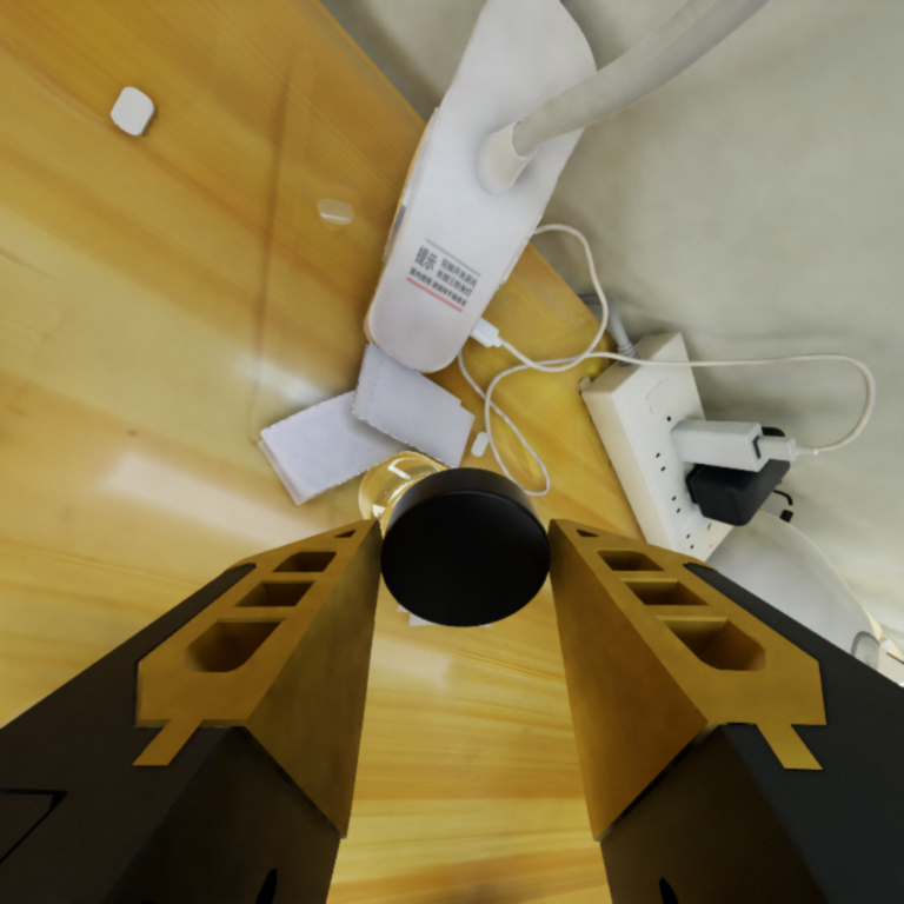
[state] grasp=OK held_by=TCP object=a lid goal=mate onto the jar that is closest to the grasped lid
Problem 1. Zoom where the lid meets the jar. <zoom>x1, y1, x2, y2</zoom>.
<zoom>250, 360, 610, 720</zoom>
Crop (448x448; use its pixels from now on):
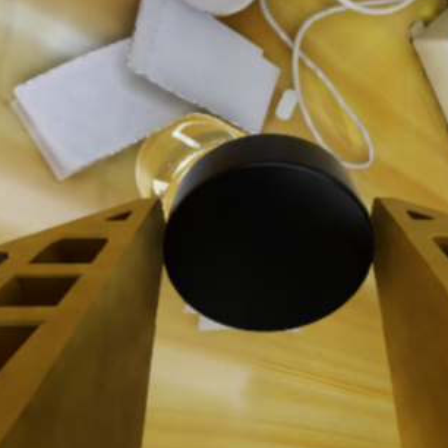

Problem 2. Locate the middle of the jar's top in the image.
(231, 211)

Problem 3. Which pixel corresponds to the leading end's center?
(265, 218)

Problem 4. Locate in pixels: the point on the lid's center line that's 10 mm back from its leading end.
(268, 245)

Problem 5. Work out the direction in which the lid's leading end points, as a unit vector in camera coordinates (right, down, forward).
[-0.02, -0.40, 0.92]

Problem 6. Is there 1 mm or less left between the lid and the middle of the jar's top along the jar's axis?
no

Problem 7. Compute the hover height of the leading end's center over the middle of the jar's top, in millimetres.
27.7 mm

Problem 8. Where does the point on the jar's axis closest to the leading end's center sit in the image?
(267, 251)

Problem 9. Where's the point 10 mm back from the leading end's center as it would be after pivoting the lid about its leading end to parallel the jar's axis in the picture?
(284, 235)

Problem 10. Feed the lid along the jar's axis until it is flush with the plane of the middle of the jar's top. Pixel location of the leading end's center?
(229, 184)

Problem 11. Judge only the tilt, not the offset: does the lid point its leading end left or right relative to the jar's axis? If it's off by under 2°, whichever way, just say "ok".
right

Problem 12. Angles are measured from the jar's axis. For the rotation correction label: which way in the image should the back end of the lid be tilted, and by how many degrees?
Right, 21°

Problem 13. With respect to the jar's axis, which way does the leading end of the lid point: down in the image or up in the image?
up

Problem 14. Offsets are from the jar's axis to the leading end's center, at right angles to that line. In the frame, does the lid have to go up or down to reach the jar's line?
It has to go down in the frame.

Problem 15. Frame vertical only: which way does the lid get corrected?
Toward the bottom

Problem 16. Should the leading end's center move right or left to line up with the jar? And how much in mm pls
right, 0.6 mm

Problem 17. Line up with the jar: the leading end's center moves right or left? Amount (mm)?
right, 0.6 mm
